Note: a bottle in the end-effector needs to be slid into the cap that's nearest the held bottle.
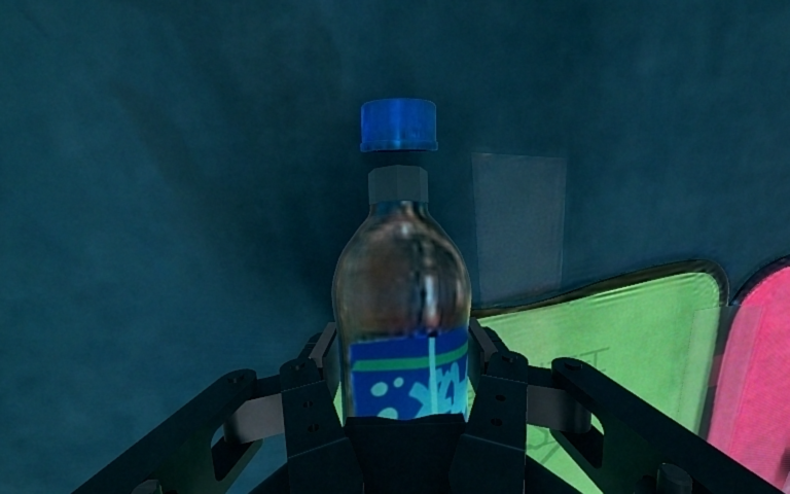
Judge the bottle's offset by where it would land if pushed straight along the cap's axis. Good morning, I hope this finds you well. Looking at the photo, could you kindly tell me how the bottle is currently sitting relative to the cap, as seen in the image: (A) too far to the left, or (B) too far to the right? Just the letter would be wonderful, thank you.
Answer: A
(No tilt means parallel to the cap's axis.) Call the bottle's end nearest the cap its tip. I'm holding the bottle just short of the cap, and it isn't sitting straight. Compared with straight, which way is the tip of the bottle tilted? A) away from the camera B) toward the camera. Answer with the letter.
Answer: A
